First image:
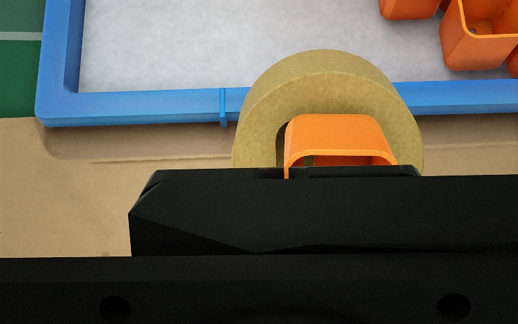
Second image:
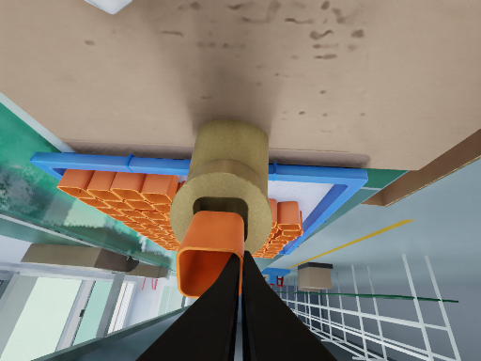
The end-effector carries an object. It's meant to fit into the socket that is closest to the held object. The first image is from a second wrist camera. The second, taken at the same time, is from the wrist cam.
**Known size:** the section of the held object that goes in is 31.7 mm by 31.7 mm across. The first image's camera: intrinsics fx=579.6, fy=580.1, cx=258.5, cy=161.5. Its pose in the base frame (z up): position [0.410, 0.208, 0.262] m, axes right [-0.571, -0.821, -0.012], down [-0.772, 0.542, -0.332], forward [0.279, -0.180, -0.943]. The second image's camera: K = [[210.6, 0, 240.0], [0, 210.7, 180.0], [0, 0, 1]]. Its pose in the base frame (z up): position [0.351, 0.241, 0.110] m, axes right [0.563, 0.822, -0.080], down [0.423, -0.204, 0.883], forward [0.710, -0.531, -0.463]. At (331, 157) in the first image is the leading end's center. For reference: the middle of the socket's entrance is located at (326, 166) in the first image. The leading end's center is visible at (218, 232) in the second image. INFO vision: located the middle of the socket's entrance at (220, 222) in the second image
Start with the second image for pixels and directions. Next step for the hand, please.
Twist the object 2 degrees counterclockwise, as seen from its tail end. Shift the object 5 mm towards the camera. Then guide it straight in.
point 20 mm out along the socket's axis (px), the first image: (331, 191)
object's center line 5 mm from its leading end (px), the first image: (332, 162)
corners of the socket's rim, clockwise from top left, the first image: (274, 119), (379, 116), (376, 209), (278, 212)
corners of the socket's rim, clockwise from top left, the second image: (192, 196), (248, 197), (247, 245), (195, 243)
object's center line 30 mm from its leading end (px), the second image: (211, 267)
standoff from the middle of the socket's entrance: 4 mm
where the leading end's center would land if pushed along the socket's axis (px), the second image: (218, 228)
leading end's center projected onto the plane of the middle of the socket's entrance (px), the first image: (330, 152)
